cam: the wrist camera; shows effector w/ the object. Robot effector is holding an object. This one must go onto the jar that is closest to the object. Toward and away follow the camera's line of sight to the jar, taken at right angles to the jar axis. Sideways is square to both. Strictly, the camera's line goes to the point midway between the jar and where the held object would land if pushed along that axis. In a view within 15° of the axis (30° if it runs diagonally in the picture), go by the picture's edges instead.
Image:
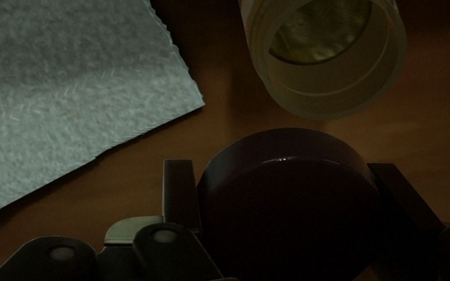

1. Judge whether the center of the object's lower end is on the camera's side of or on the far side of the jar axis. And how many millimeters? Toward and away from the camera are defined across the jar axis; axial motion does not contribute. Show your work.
Leading end at [281, 205], jar at [333, 57]
Gap along the axis ≈ 35.2 mm
Pushed straight on, it lands at [265, 130]
Its miss has a component of 48.4 px away from the camera
Scale that way ≈ 3.19 px/mm
Offset = 48.4 / 3.19 = 15.2 mm
=> far side, 15.2 mm

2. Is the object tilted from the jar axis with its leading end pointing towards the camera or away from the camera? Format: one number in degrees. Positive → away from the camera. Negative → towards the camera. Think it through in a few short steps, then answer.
Leading end at [281, 205]
10 mm back along its center line: [287, 232]
If it were straight, that would be at [286, 231]
The difference has a component of 1.0 px away from the camera
At about 3.4 px/mm, that's 1.0 / 3.4 = 0.3 mm
Its back end leans asin(0.3 / 10) = 2° that way, so its leading end points towards the camera
=> -2

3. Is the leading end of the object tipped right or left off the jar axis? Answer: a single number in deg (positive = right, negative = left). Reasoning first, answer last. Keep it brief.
Leading end at [281, 205]
10 mm back along its center line: [287, 232]
If it were straight, that would be at [286, 231]
The difference has a component of 0.5 px right
At about 4.41 px/mm, that's 0.5 / 4.41 = 0.1 mm
Its back end leans asin(0.1 / 10) = 1° that way, so its leading end points left
=> -1

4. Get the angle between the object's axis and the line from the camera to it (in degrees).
39 degrees
